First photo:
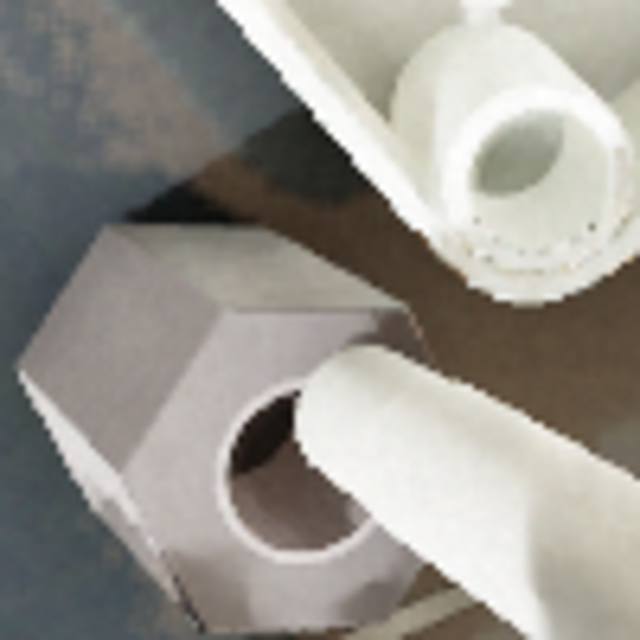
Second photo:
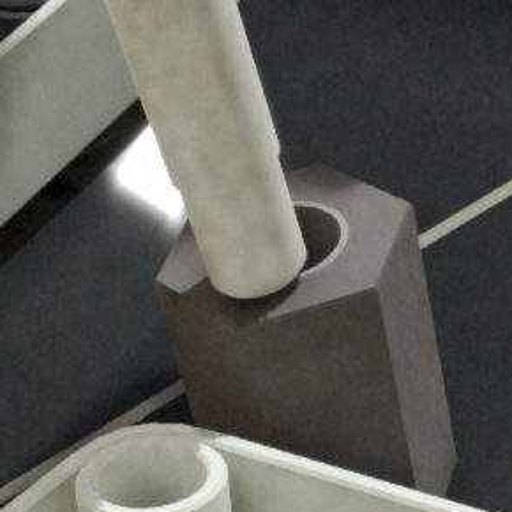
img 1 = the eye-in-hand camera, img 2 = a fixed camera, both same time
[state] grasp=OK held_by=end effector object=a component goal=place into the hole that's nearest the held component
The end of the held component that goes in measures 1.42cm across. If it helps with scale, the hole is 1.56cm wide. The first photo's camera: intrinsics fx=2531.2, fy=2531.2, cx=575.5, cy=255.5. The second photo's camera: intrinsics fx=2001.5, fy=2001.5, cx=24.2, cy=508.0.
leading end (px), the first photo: [357, 411]
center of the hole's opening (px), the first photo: [308, 471]
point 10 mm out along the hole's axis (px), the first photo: [342, 498]
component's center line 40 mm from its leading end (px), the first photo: [551, 536]
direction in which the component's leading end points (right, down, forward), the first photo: [-0.45, -0.19, 0.87]
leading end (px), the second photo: [259, 270]
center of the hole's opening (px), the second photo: [282, 241]
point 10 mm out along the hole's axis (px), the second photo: [267, 179]
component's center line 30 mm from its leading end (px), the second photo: [195, 76]
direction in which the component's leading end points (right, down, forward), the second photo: [0.33, 0.70, 0.63]
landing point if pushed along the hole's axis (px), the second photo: [261, 275]
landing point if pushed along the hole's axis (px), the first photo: [355, 409]
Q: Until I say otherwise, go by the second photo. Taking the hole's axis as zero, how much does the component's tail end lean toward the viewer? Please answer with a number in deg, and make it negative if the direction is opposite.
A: -1
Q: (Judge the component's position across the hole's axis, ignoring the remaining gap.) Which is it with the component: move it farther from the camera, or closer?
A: Move it farther from the camera, 6.1 mm.
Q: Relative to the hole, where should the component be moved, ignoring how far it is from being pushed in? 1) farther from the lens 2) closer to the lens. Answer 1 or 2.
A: 1
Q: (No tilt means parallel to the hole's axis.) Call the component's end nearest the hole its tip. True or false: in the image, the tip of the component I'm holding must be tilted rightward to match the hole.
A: False
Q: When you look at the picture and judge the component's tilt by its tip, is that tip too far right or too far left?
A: The tip is too far right.
